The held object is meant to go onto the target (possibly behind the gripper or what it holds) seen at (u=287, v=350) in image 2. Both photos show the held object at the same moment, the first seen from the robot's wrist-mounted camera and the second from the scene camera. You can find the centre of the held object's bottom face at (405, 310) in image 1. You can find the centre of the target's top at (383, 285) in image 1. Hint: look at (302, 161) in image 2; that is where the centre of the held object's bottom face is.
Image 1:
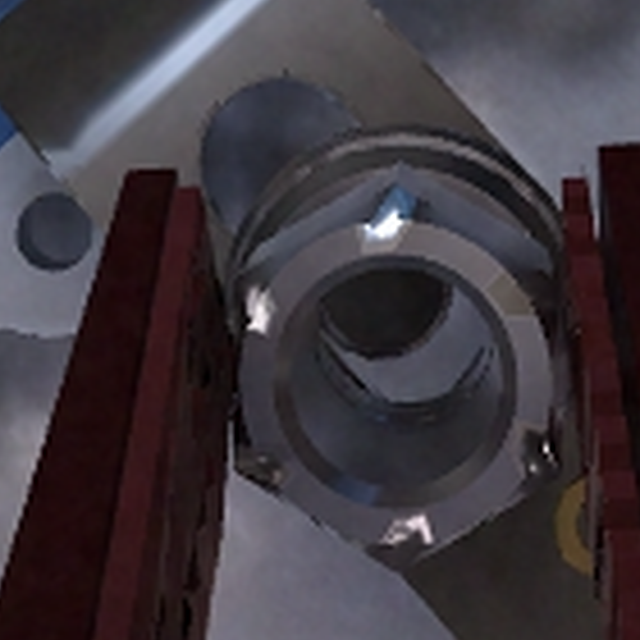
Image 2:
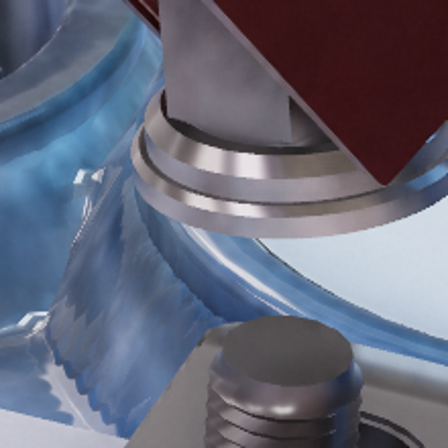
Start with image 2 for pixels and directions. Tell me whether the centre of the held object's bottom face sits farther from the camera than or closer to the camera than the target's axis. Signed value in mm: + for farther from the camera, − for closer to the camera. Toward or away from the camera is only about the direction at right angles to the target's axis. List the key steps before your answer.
Leading end at (302, 161), target at (287, 350)
Gap along the axis ≈ 21.2 mm
Pushed straight on, it lands at (289, 350)
Its miss has a component of 0.2 px closer to the camera
Scale that way ≈ 5.66 px/mm
Offset = 0.2 / 5.66 = 0.0 mm
Final answer: 0.0

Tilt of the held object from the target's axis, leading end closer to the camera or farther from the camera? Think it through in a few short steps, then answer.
Leading end at (302, 161)
10 mm back along its center line: (296, 65)
If it were straight, that would be at (309, 69)
The difference has a component of 4.1 px farther from the camera
At about 5.37 px/mm, that's 4.1 / 5.37 = 0.8 mm
Its rear end leans asin(0.8 / 10) = 5° that way, so its leading end points closer to the camera
Final answer: closer

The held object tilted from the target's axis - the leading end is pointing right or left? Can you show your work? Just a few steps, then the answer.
Leading end at (302, 161)
10 mm back along its center line: (296, 65)
If it were straight, that would be at (309, 69)
The difference has a component of 13.9 px left
At about 10.81 px/mm, that's 13.9 / 10.81 = 1.3 mm
Its rear end leans asin(1.3 / 10) = 7° that way, so its leading end points right
Final answer: right
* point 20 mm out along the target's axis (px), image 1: (402, 310)
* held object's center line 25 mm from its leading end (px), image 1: (394, 380)
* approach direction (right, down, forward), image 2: [-0.01, 0.86, 0.51]
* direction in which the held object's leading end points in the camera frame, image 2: [0.11, 0.90, 0.42]
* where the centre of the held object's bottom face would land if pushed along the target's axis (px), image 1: (384, 284)

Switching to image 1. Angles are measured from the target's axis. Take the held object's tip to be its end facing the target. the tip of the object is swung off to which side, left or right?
right

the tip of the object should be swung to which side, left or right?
left
